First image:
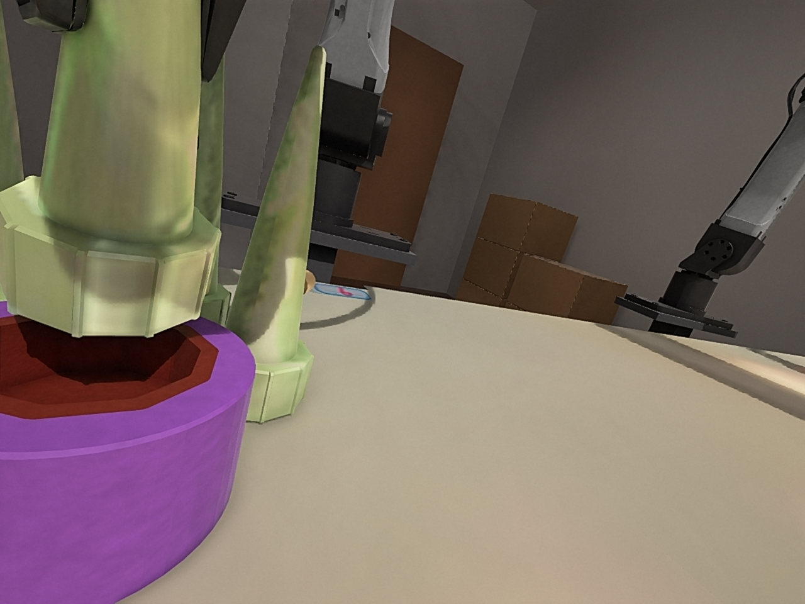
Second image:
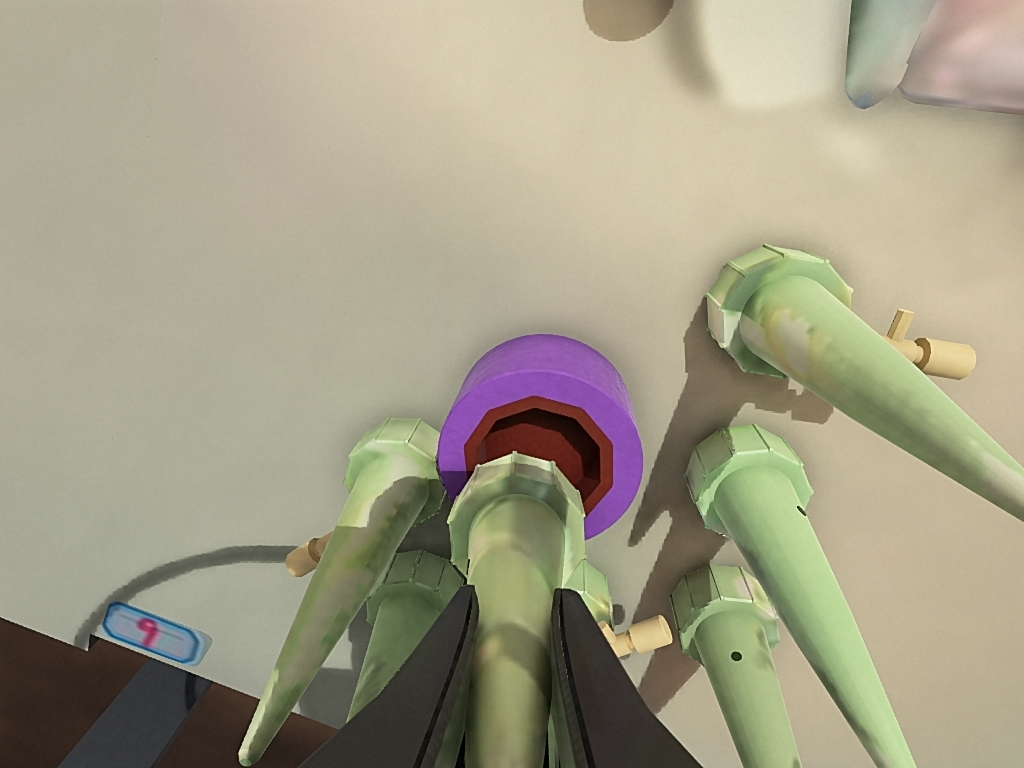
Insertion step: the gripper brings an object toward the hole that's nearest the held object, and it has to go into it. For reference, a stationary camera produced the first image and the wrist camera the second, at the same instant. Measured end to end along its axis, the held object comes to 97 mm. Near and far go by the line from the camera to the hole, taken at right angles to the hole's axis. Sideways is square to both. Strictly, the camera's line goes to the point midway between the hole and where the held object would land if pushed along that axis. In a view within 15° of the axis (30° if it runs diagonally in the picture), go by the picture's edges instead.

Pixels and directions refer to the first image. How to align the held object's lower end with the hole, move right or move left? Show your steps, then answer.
Leading end at x=115, y=287, hole at x=95, y=351
Gap along the axis ≈ 8.8 mm
Pushed straight in, it lands at x=111, y=329
Its miss has a component of 13.6 px right
Scale that way ≈ 6.77 px/mm
Offset = 13.6 / 6.77 = 2.0 mm
=> Left
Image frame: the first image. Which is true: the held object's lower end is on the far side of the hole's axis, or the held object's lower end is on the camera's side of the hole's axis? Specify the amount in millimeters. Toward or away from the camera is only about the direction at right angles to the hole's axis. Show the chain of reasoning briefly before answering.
The first image: leading end at x=115, y=287, hole at x=95, y=351
The second image: leading end at x=518, y=512, hole at x=538, y=466
Let g be the gap along the axis, d the offset away from the first image's camera, and s the offset to the right in the first image
s ≈ 2.0 mm
In the first image it looks 12.1 mm out along the axis: 0.89 g + 0.45 d - 0.01 s = 12.1
In the second image it looks 12.1 mm out along the axis: 0.52 g + 0.84 d - 0.16 s = 12.1
Solving: g = 8.9 mm, d = 9.3 mm
=> 9.3 mm to the far side
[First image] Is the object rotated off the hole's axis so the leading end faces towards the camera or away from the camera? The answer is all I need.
Away
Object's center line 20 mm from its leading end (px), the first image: x=124, y=189
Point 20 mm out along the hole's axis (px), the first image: x=105, y=240
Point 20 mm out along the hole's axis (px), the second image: x=533, y=512
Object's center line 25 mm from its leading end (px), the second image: x=516, y=560
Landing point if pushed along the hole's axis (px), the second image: x=521, y=493
